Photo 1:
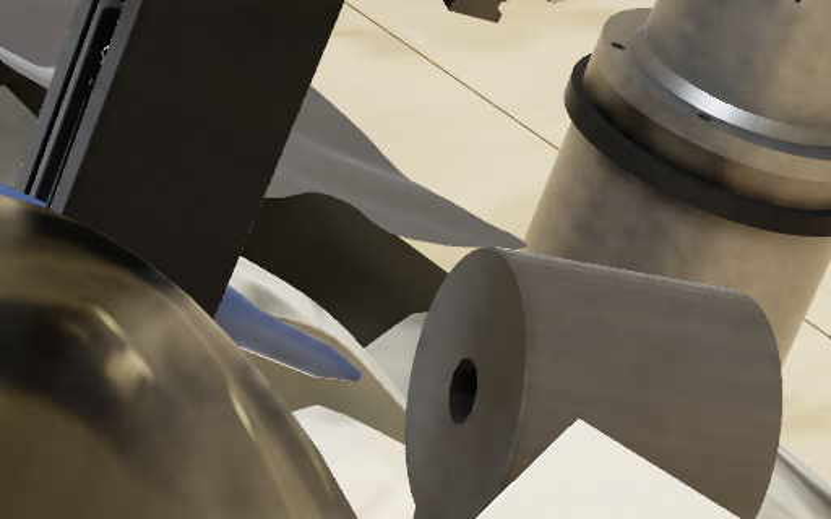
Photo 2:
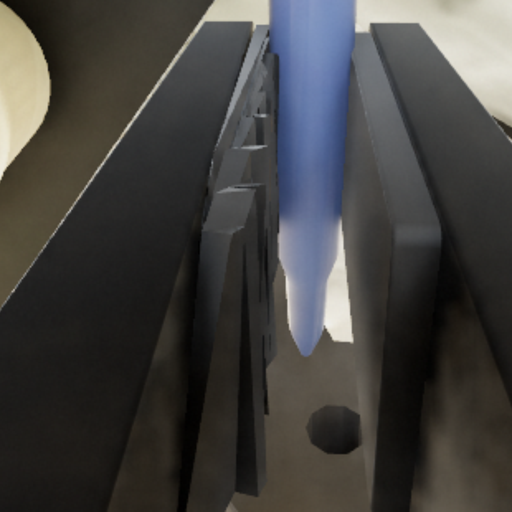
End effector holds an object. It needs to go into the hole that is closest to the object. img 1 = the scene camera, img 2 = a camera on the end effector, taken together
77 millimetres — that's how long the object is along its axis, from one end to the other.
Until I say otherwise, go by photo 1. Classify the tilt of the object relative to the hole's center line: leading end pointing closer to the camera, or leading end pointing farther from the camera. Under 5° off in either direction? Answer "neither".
Farther
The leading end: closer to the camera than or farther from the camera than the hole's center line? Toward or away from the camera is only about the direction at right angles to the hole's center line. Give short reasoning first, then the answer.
Photo 1: leading end at [357, 376], hole at [462, 390]
Photo 2: leading end at [306, 351], hole at [336, 428]
Let g be the gap along the axis, d the offset away from photo 1's camera, and s the offset downward in photo 1
s ≈ 0.4 mm
In photo 1 it looks 17.3 mm out along the axis: 0.92 g + 0.39 d = 17.3
In photo 2 it looks -5.7 mm across the axis (right is positive): 0.83 d - 0.56 s = -5.7
Solving: g = 21.6 mm, d = -6.6 mm
So: Closer
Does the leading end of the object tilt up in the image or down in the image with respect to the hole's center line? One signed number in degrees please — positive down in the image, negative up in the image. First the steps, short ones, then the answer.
Leading end at [357, 376]
20 mm back along its center line: [256, 331]
If it were straight, that would be at [243, 358]
The difference has a component of 28.3 px up in the image
At about 6.24 px/mm, that's 28.3 / 6.24 = 4.5 mm
Its tail end leans asin(4.5 / 20) = 13° that way, so its leading end points down in the image
So: 13
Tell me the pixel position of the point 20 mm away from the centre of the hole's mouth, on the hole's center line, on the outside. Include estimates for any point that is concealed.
[352, 373]
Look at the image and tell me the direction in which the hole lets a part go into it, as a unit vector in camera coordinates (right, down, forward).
[0.91, 0.16, 0.37]
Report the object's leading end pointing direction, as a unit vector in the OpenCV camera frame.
[0.80, 0.38, 0.46]
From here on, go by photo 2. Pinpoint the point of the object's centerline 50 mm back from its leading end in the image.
[310, 127]
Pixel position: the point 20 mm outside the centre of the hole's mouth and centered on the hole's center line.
[338, 347]
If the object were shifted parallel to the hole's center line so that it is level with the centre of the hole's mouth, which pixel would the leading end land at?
[305, 441]
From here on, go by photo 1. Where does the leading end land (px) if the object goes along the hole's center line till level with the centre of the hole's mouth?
[477, 395]
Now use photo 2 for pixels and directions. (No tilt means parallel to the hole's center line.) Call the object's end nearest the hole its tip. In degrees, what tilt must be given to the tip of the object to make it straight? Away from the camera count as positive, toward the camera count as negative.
-15°
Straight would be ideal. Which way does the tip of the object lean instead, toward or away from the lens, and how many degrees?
Away from the lens, 15°
